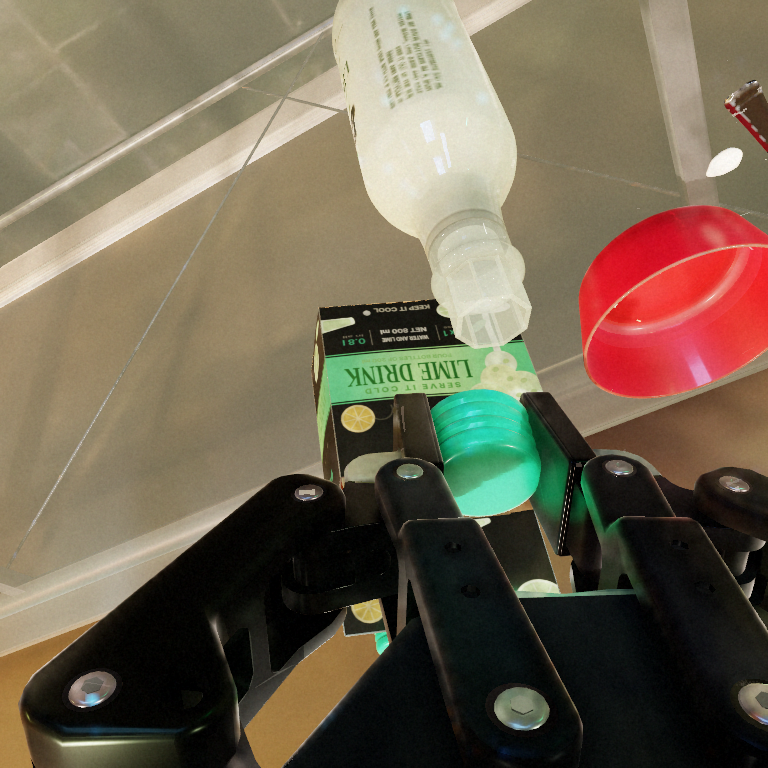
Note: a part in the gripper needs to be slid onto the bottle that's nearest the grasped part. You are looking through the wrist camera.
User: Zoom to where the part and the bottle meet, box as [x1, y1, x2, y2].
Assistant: [320, 220, 660, 560]
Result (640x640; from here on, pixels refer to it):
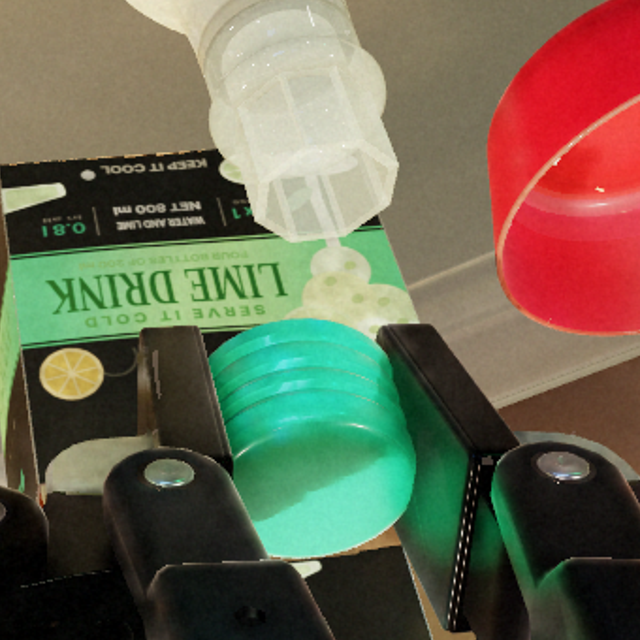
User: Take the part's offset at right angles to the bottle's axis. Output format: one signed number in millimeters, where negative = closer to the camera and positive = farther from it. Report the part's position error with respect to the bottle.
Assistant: 3.3
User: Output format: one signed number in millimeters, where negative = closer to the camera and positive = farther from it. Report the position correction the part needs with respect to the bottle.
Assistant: -3.3
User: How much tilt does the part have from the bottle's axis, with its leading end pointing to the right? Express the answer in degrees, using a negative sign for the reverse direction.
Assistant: 3.1
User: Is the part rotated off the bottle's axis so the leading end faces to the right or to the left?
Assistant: Right
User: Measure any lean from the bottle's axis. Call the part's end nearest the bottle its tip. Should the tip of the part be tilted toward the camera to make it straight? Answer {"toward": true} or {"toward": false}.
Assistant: {"toward": true}
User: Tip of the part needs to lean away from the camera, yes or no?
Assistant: No
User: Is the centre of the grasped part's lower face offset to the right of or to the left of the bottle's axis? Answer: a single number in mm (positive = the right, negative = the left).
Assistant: -11.7
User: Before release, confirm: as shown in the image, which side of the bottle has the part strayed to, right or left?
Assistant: Left
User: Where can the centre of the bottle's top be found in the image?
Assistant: [325, 193]
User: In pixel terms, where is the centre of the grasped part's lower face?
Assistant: [290, 389]
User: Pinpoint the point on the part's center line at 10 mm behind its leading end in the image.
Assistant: [302, 448]
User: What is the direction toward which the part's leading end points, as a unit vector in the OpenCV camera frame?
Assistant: [-0.04, -0.67, 0.75]
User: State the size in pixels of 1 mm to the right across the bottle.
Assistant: 7.5
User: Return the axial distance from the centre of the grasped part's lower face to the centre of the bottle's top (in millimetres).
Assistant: 26.3
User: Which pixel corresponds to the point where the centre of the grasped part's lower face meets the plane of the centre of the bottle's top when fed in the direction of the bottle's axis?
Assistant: [247, 233]
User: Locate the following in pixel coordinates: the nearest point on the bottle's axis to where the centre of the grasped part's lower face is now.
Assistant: [378, 348]
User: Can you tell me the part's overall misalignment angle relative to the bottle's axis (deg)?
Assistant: 11.9
